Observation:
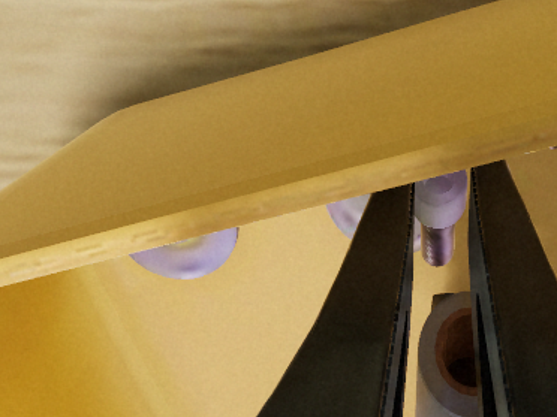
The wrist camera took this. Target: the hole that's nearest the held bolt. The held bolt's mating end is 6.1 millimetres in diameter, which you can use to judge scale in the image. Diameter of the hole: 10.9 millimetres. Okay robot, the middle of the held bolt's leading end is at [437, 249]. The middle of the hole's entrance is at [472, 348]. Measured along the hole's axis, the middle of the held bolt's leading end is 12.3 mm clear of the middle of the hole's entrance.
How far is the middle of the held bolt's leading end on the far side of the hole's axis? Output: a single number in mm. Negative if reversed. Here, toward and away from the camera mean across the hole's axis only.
8.5

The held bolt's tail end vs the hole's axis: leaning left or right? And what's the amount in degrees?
left, 1°

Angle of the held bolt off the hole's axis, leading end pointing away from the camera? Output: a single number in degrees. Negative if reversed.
8

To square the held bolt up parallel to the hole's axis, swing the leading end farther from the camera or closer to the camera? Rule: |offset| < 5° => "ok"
closer

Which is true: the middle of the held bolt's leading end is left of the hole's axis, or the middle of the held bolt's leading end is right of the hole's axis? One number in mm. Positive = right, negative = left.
-7.6
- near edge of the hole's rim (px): [470, 387]
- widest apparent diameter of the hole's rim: 73 px
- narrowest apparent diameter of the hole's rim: 61 px
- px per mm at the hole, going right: 5.6
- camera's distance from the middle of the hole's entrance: 13.3 cm
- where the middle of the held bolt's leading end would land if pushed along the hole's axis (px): [435, 292]
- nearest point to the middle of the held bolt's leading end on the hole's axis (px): [476, 305]
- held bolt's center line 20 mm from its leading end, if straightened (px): [441, 172]
